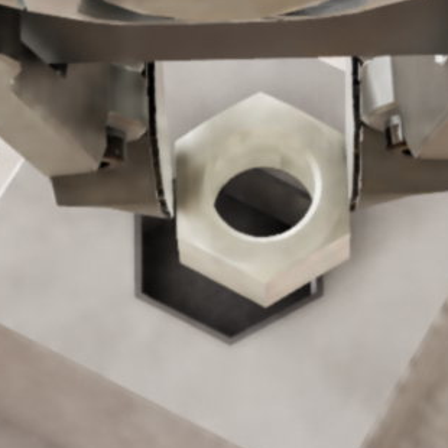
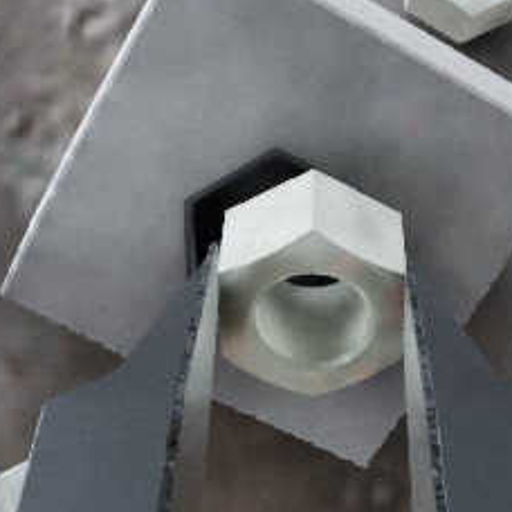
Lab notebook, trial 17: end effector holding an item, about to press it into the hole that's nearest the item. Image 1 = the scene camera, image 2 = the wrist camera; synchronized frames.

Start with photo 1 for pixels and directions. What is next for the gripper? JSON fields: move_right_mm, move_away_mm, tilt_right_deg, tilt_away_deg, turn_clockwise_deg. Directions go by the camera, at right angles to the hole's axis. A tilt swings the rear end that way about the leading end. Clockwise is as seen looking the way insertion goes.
{"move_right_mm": -3.8, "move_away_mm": -2.4, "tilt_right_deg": 2, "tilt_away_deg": 13, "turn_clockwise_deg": 0}
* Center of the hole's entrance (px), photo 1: (228, 247)
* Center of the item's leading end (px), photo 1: (263, 216)
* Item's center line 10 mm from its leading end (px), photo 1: (262, 194)
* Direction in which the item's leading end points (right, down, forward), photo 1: [-0.02, 0.29, 0.96]
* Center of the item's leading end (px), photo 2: (312, 246)
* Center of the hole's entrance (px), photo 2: (277, 248)
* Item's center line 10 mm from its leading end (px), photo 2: (312, 299)
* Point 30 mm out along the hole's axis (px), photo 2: (287, 371)
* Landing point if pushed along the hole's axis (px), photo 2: (310, 232)
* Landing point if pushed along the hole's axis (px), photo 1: (262, 232)

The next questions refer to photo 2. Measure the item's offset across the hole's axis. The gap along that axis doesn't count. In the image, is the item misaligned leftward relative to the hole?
No
